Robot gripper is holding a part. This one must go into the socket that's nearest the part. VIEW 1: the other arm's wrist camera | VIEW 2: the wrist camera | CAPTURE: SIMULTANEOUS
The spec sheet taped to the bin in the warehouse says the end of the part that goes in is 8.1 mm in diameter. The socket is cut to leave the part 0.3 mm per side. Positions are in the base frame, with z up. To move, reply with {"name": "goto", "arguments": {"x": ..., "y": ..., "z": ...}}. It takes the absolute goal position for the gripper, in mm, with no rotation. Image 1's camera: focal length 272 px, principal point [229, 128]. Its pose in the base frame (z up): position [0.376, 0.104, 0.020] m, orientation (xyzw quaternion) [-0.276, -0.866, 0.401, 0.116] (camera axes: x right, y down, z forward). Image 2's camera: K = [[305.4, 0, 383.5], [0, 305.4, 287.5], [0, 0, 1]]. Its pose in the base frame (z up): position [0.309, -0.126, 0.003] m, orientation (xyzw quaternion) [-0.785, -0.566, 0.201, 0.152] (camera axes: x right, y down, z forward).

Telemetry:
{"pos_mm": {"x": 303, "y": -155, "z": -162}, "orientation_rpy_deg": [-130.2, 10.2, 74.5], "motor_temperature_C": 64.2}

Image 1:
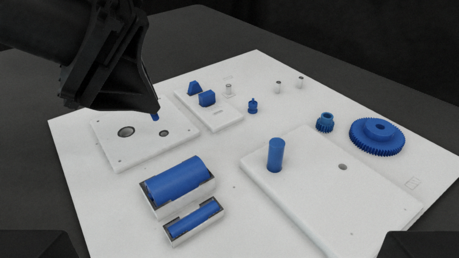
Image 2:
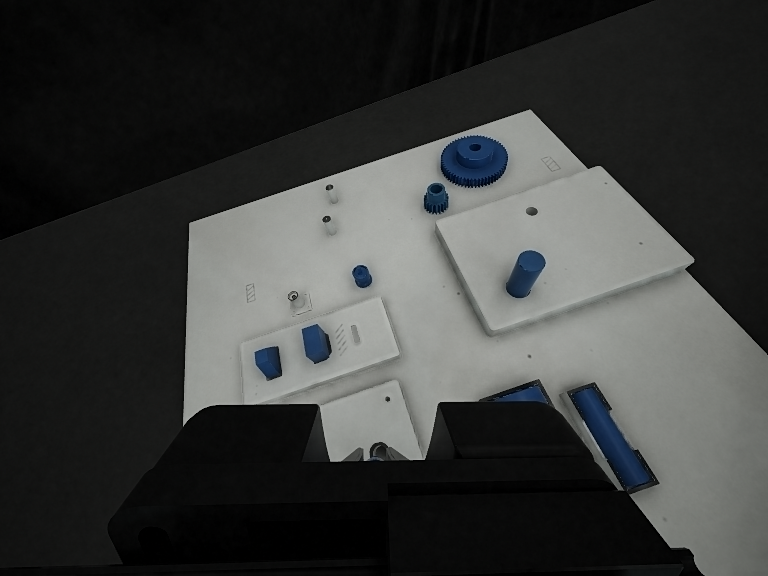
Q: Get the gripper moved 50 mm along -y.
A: {"name": "goto", "arguments": {"x": 303, "y": -205, "z": -162}}
